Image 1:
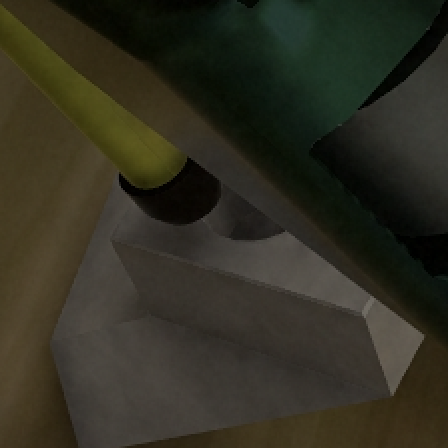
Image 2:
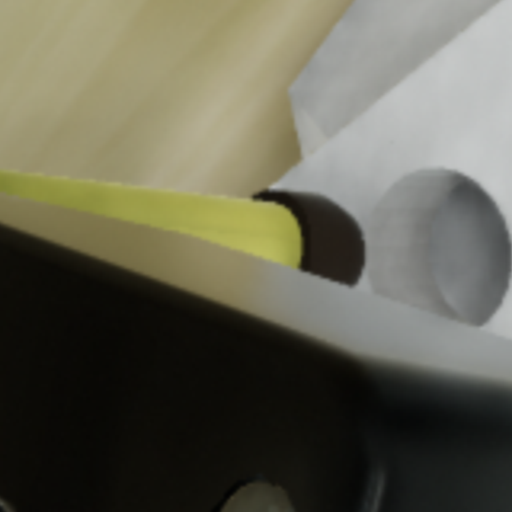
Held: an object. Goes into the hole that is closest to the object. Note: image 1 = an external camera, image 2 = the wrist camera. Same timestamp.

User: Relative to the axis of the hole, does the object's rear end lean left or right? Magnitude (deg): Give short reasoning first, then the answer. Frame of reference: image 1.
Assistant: Leading end at (189, 198)
10 mm back along its center line: (155, 152)
If it were straight, that would be at (167, 152)
The difference has a component of 11.6 px left
At about 7.44 px/mm, that's 11.6 / 7.44 = 1.6 mm
Its rear end leans asin(1.6 / 10) = 9° that way, so its leading end points right
=> left, 9 deg
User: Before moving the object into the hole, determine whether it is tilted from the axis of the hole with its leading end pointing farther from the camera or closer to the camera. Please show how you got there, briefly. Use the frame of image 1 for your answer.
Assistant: If it were straight, the object would be seen about 43° from end-on
It's seen about 50° from end-on
Its rear end leans 50 - 43 = 7° farther from the camera, so its leading end points closer to the camera
=> closer
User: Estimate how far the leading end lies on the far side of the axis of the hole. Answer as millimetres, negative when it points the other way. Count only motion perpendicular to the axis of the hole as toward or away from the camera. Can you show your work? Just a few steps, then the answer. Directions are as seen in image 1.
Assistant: Image 1: leading end at (189, 198), hole at (259, 190)
Image 2: leading end at (329, 253), hole at (437, 254)
Let g be the gap along the axis, d the offset away from image 1's camera, and s the offset to the right in image 1
s ≈ -9.6 mm
In image 1 it looks 2.6 mm out along the axis: 0.67 g + 0.74 d + 0.03 s = 2.6
In image 2 it looks -0.6 mm across the axis (down is positive): -0.98 d + 0.21 s = -0.6
Solving: g = 5.9 mm, d = -1.4 mm
=> -1.4
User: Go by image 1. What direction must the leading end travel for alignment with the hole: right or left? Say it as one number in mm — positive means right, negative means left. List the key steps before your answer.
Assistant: Leading end at (189, 198), hole at (259, 190)
Gap along the axis ≈ 5.8 mm
Pushed straight in, it lands at (201, 224)
Its miss has a component of 67.4 px left
Scale that way ≈ 7.01 px/mm
Offset = 67.4 / 7.01 = 9.6 mm
=> +9.6
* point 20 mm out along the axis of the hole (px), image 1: (221, 95)
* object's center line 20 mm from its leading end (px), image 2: (193, 232)
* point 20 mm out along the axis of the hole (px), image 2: (331, 259)
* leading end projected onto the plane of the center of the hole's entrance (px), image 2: (359, 252)
